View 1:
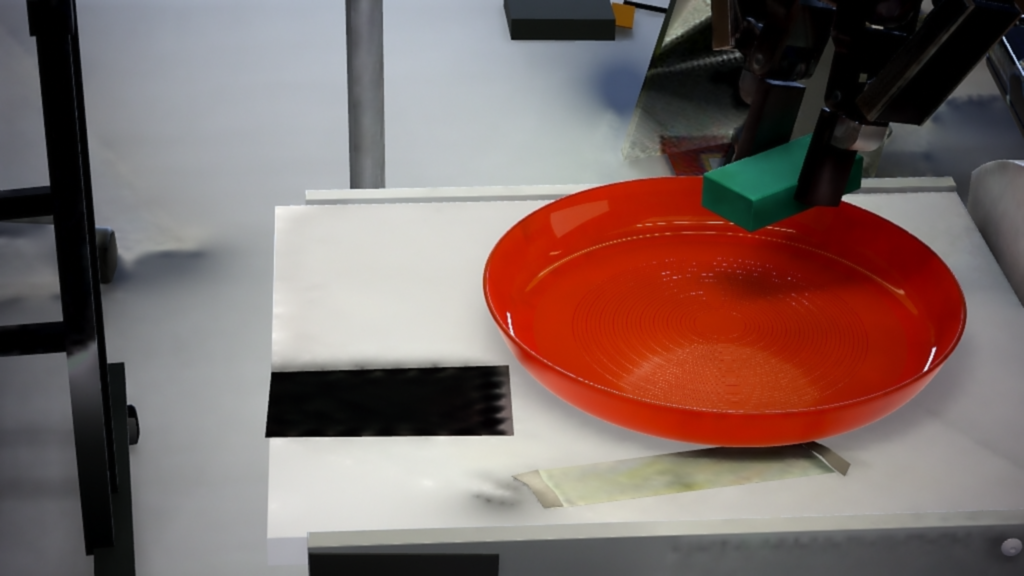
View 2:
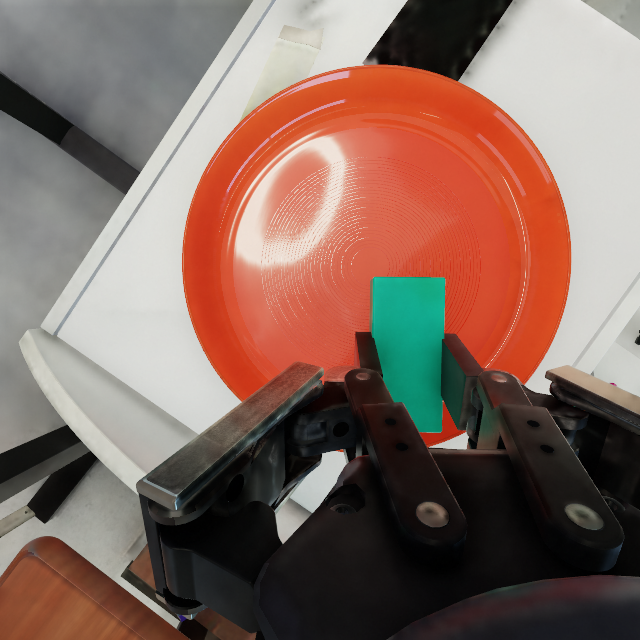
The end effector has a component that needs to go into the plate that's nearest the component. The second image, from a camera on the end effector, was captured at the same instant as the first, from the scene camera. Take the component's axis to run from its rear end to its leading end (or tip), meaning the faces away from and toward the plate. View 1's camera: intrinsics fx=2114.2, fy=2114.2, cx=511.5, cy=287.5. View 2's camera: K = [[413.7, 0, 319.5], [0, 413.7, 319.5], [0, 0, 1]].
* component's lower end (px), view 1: [781, 197]
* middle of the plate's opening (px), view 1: [724, 287]
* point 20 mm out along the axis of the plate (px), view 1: [727, 241]
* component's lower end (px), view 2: [401, 351]
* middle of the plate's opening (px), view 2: [372, 264]
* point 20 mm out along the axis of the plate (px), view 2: [377, 258]
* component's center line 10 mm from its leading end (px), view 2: [406, 353]
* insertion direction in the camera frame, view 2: [0.03, -0.02, 1.00]
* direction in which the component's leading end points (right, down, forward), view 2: [0.03, -0.02, 1.00]
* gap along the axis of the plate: 22 mm
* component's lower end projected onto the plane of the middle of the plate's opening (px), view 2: [393, 346]
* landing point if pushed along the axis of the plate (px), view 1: [777, 246]
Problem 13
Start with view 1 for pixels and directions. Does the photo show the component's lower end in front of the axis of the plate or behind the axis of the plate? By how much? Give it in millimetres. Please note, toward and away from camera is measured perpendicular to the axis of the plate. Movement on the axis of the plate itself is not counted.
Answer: 36 mm behind
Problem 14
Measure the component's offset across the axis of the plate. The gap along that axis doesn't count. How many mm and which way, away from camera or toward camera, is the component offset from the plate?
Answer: 36 mm away from the camera.
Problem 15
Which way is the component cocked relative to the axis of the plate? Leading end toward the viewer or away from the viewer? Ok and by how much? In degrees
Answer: 0 deg
